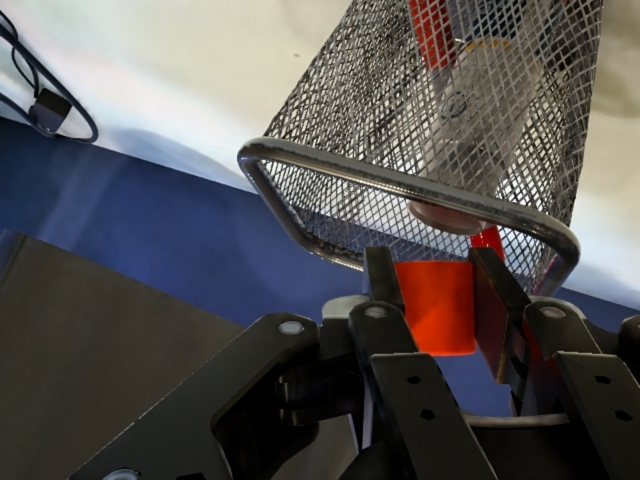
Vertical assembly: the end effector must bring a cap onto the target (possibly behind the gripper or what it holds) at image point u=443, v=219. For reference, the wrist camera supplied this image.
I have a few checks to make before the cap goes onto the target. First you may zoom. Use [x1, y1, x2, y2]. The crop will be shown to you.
[270, 110, 530, 370]
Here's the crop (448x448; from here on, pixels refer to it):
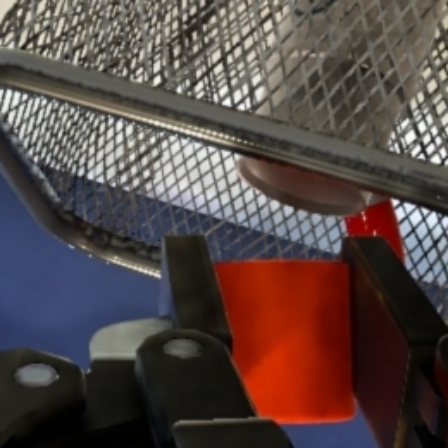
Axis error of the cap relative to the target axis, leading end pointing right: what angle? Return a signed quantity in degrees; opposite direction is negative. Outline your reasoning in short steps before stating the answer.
Leading end at [269, 266]
20 mm back along its center line: [272, 386]
If it were straight, that would be at [230, 377]
The difference has a component of 43.8 px right
At about 6.15 px/mm, that's 43.8 / 6.15 = 7.1 mm
Its tail end leans asin(7.1 / 20) = 21° that way, so its leading end points left
Final answer: -21
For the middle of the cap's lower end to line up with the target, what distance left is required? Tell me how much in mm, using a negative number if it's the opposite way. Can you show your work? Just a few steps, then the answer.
Leading end at [269, 266], target at [299, 188]
Gap along the axis ≈ 15.2 mm
Pushed straight on, it lands at [298, 187]
Its miss has a component of 1.5 px left
Scale that way ≈ 5.87 px/mm
Offset = 1.5 / 5.87 = 0.3 mm
Final answer: -0.3
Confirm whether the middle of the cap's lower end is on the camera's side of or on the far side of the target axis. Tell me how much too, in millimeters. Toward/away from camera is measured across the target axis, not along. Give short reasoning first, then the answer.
Leading end at [269, 266], target at [299, 188]
Gap along the axis ≈ 15.2 mm
Pushed straight on, it lands at [298, 187]
Its miss has a component of 0.5 px towards the camera
Scale that way ≈ 1.94 px/mm
Offset = 0.5 / 1.94 = 0.3 mm
Final answer: camera's side, 0.3 mm
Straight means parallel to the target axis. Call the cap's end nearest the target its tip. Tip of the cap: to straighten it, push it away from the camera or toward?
Away
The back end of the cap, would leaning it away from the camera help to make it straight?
No
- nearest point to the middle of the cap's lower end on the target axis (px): [270, 267]
